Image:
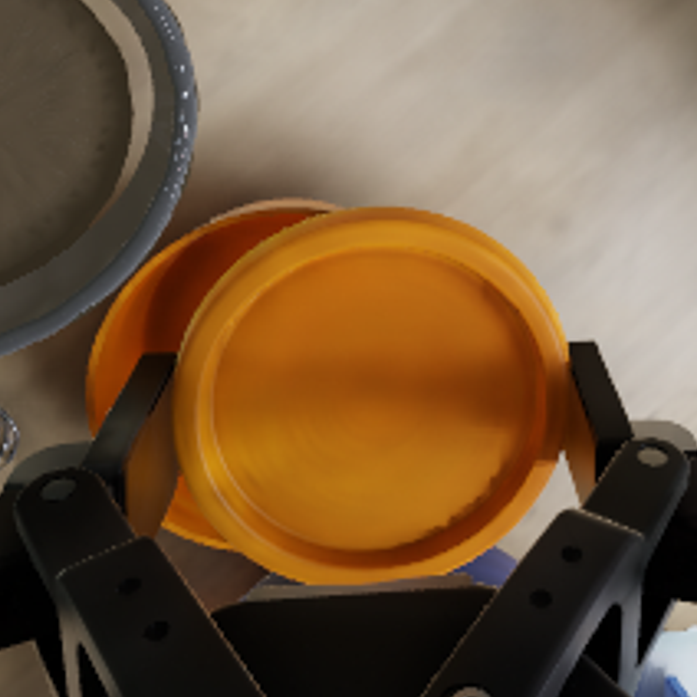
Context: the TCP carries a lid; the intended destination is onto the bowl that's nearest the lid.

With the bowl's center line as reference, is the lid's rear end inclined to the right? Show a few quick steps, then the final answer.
Leading end at (378, 395)
10 mm back along its center line: (376, 417)
If it were straight, that would be at (382, 418)
The difference has a component of 5.5 px to the left
At about 5.34 px/mm, that's 5.5 / 5.34 = 1.0 mm
Its rear end leans asin(1.0 / 10) = 6° that way, so its leading end points to the right
Final answer: no
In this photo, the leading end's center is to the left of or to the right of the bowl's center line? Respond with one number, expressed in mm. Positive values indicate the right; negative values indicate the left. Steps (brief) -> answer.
Leading end at (378, 395), bowl at (284, 383)
Gap along the axis ≈ 9.9 mm
Pushed straight on, it lands at (374, 374)
Its miss has a component of 90.3 px to the right
Scale that way ≈ 4.91 px/mm
Offset = 90.3 / 4.91 = 18.4 mm
Final answer: 18.4
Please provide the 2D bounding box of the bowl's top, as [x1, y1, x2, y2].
[86, 209, 465, 551]
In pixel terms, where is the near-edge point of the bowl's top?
(272, 205)
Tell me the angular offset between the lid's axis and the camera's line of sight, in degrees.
24
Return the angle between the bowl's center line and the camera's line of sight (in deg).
24
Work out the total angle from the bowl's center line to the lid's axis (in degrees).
6
